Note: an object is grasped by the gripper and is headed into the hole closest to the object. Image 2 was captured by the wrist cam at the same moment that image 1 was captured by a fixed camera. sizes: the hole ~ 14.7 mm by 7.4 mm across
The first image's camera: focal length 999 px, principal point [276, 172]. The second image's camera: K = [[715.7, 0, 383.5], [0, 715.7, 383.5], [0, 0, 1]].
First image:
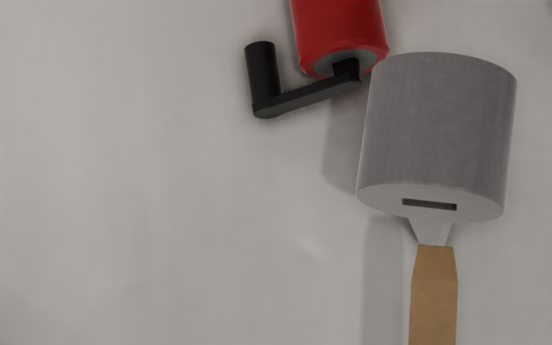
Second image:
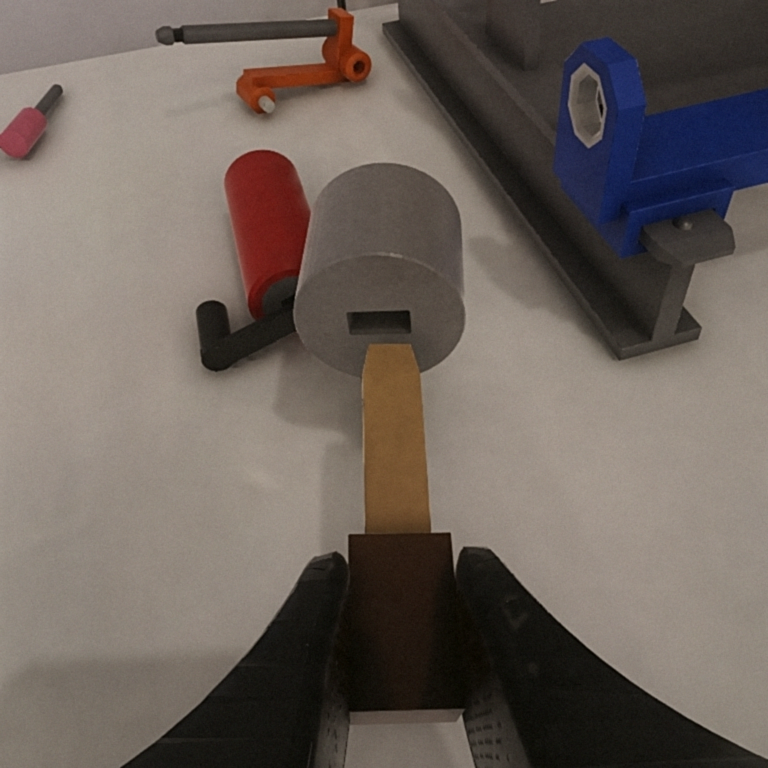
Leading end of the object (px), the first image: [435, 245]
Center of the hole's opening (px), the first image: [429, 204]
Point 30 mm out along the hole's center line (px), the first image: [415, 314]
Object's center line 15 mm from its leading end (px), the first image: [432, 303]
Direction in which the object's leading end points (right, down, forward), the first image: [0.07, -0.99, 0.13]
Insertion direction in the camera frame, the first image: [0.15, -0.96, 0.25]
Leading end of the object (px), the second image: [389, 345]
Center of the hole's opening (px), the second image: [379, 323]
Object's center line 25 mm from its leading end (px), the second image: [393, 446]
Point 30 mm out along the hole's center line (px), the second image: [372, 423]
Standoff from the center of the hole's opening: 12.1 mm
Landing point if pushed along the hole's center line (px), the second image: [391, 308]
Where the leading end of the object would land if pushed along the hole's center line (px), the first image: [440, 201]

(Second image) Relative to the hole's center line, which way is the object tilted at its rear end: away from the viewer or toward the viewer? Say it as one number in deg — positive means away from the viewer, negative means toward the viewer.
7

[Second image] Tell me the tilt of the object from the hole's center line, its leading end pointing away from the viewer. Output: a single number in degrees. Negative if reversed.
-7

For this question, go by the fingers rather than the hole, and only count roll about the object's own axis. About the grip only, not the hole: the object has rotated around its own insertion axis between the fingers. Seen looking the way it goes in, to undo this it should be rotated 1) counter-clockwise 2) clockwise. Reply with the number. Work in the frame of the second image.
1

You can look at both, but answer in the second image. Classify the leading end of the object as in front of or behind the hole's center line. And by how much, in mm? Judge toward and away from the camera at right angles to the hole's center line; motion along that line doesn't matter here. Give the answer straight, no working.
4.9 mm in front

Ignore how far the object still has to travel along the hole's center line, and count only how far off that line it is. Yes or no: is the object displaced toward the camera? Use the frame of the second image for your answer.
Yes

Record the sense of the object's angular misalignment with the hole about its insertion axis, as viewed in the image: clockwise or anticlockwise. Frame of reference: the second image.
clockwise

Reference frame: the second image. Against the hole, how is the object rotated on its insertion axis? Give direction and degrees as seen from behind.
Clockwise 6°

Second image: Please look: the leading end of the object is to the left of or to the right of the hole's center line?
Right

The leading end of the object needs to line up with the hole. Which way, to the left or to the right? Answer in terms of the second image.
Left

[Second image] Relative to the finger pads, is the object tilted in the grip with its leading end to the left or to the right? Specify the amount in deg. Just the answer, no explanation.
1° right

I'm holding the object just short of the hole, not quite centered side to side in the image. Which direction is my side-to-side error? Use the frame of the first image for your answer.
Rightward.

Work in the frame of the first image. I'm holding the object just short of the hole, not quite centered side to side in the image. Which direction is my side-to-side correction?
Leftward.
